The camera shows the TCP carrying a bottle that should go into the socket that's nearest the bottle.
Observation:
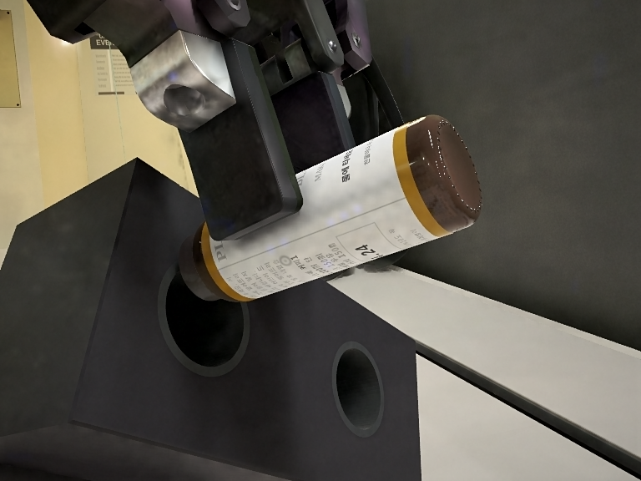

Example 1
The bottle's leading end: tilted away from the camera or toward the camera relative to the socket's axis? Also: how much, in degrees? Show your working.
Leading end at (205, 267)
50 mm back along its center line: (367, 203)
If it were straight, that would be at (367, 206)
The difference has a component of 1.2 px away from the camera
At about 2.09 px/mm, that's 1.2 / 2.09 = 0.6 mm
Its tail end leans asin(0.6 / 50) = 1° that way, so its leading end points toward the camera
Answer: 1 degree toward
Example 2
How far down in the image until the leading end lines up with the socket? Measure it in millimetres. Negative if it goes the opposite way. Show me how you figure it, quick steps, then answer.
Leading end at (205, 267), socket at (207, 314)
Gap along the axis ≈ 2.7 mm
Pushed straight in, it lands at (198, 269)
Its miss has a component of 44.9 px up in the image
Scale that way ≈ 3.83 px/mm
Offset = 44.9 / 3.83 = 11.7 mm
Answer: +11.7
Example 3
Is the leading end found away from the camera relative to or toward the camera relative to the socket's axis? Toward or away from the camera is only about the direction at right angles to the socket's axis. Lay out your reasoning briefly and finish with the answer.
Leading end at (205, 267), socket at (207, 314)
Gap along the axis ≈ 2.7 mm
Pushed straight in, it lands at (198, 269)
Its miss has a component of 5.6 px away from the camera
Scale that way ≈ 2.74 px/mm
Offset = 5.6 / 2.74 = 2.0 mm
Answer: away
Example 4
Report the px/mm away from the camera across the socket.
2.8
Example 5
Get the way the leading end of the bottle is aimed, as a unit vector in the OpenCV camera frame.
[-0.80, 0.30, 0.52]
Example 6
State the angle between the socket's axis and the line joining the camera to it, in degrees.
45
